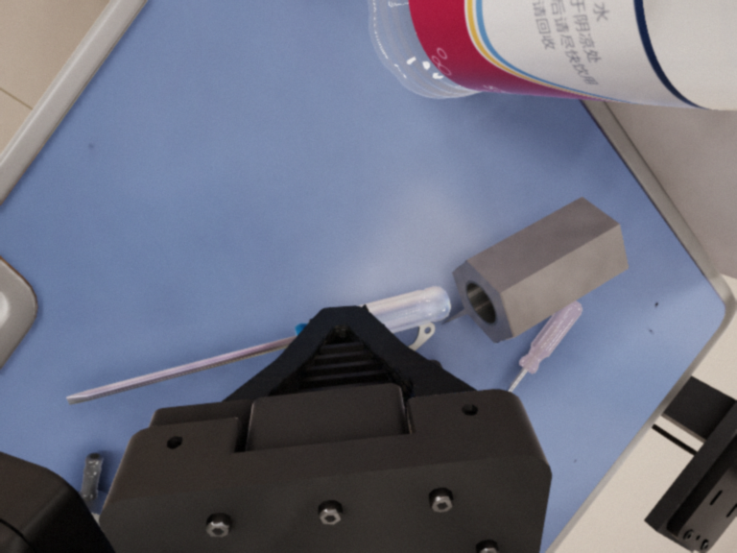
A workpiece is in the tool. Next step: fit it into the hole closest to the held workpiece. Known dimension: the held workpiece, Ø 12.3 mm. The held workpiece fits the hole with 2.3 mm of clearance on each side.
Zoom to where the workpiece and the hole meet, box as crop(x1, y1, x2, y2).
crop(390, 210, 560, 380)
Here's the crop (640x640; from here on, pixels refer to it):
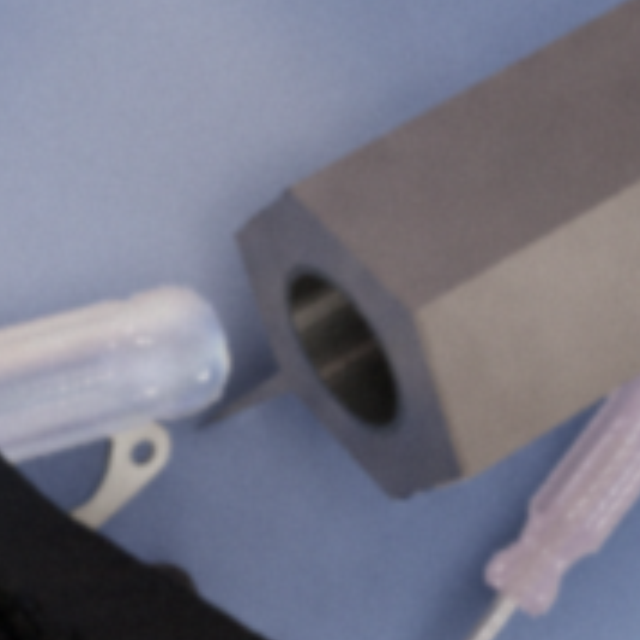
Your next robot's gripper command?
Tilt the workpiece's back end 14 deg toward the bottom of the picture, pivoting on its leading end. Shift the workpiece 7 mm toward the bottom of the picture and 5 mm to the far side. Then push it straight in.
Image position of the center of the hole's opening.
(342, 350)
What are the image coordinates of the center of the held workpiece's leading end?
(217, 339)
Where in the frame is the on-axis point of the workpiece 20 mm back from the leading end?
(23, 391)
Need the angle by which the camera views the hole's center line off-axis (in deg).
67 deg
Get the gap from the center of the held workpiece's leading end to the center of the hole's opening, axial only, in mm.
13 mm
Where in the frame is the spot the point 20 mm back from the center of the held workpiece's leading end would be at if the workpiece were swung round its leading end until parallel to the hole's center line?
(42, 438)
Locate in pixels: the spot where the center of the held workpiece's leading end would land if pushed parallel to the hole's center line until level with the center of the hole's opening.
(324, 278)
